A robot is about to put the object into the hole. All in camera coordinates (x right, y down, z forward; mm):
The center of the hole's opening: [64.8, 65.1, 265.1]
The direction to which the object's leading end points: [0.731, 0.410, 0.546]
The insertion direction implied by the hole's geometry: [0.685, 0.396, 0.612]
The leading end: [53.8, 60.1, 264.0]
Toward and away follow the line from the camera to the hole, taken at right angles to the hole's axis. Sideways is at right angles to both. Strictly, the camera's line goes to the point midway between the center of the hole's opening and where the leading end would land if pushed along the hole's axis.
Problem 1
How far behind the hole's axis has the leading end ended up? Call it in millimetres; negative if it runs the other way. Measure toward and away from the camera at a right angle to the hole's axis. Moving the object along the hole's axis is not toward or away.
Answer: 6.6
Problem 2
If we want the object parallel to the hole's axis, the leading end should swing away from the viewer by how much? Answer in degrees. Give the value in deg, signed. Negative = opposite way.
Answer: 5
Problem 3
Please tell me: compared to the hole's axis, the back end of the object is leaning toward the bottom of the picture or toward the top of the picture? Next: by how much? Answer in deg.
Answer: 0 deg
